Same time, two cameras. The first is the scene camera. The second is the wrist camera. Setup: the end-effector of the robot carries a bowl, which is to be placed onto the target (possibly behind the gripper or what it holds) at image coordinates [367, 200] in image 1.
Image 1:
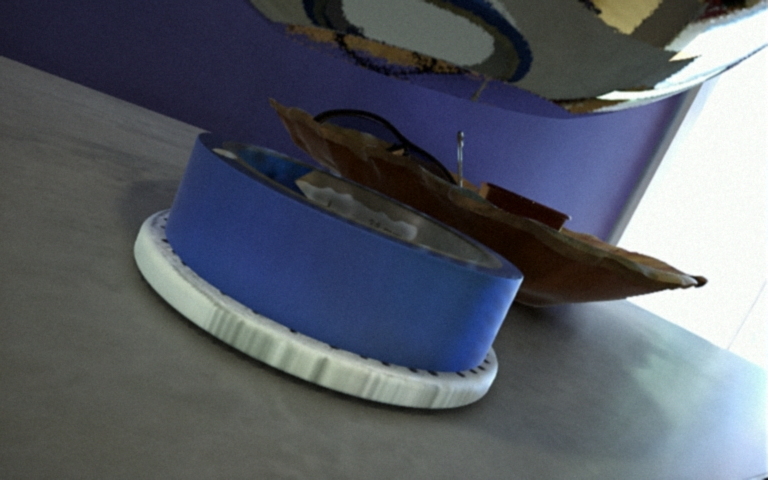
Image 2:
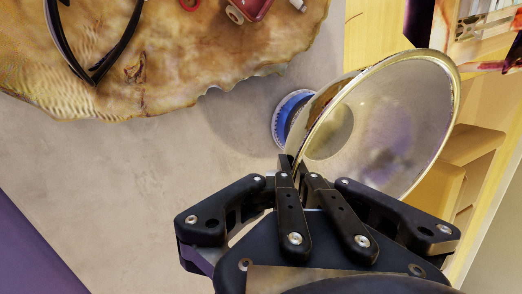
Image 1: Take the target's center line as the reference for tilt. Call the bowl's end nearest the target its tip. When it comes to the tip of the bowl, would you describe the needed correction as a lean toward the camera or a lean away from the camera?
Toward
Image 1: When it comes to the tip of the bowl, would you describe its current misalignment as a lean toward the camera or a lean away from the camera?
Away
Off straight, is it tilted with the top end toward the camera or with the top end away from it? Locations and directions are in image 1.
Top toward
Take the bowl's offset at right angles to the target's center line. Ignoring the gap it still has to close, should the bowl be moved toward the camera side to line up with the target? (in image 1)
Yes
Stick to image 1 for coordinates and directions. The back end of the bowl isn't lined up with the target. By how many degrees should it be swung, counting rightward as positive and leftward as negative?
+7.1°
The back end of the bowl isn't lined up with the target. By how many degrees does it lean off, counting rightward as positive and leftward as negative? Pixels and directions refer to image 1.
-7.1°
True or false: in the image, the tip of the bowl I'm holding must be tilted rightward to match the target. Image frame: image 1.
False
